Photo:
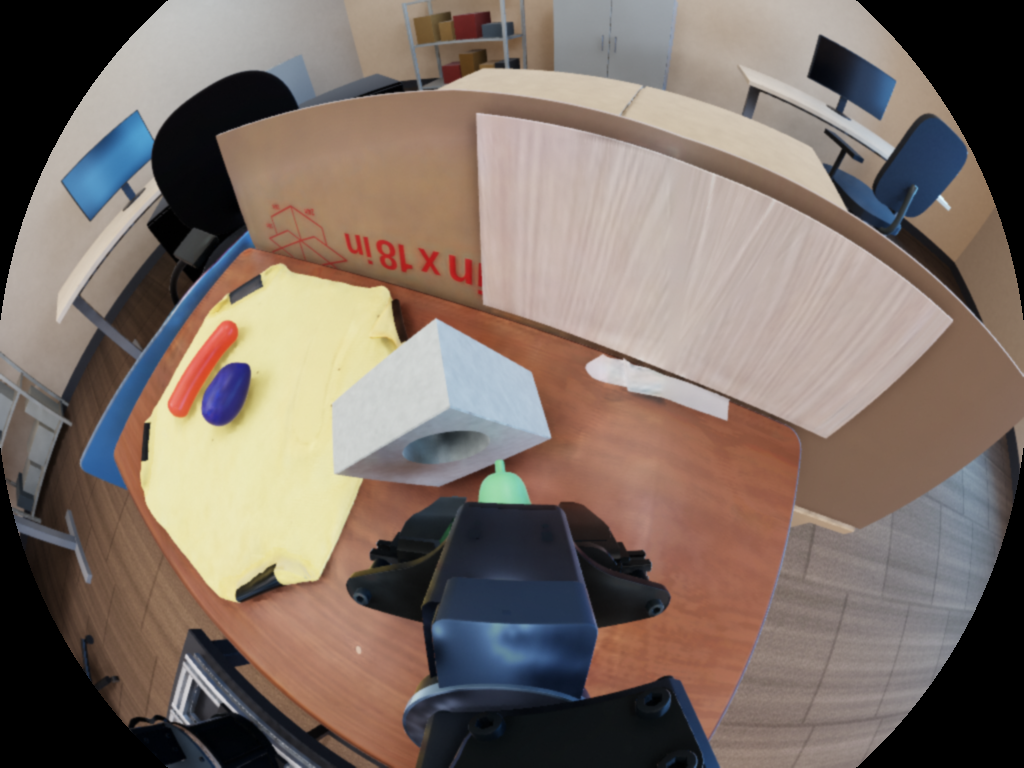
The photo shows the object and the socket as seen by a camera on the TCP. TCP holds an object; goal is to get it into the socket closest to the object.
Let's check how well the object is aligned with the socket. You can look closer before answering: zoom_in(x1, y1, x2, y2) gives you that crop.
zoom_in(330, 310, 630, 610)
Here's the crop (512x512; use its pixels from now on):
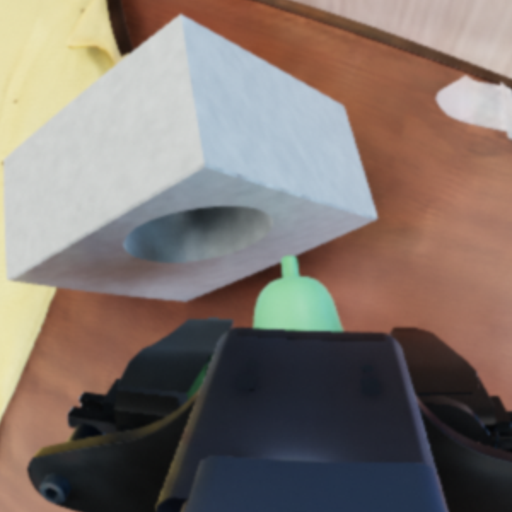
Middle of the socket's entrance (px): [198, 237]
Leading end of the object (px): [288, 257]
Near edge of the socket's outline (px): [187, 209]
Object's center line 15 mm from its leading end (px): [294, 311]
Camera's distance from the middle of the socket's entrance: 16.3 cm
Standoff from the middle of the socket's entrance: 9.2 mm
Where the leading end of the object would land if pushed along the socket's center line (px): [281, 225]
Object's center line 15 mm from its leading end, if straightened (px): [301, 310]

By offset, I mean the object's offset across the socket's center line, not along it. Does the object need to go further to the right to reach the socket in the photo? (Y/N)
N

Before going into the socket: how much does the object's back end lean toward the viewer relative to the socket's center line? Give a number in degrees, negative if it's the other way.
1.4

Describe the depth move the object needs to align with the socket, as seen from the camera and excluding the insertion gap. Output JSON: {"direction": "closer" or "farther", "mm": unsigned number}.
{"direction": "closer", "mm": 3.7}

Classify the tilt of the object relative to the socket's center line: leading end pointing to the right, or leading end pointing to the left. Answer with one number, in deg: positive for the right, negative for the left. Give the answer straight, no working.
7.0
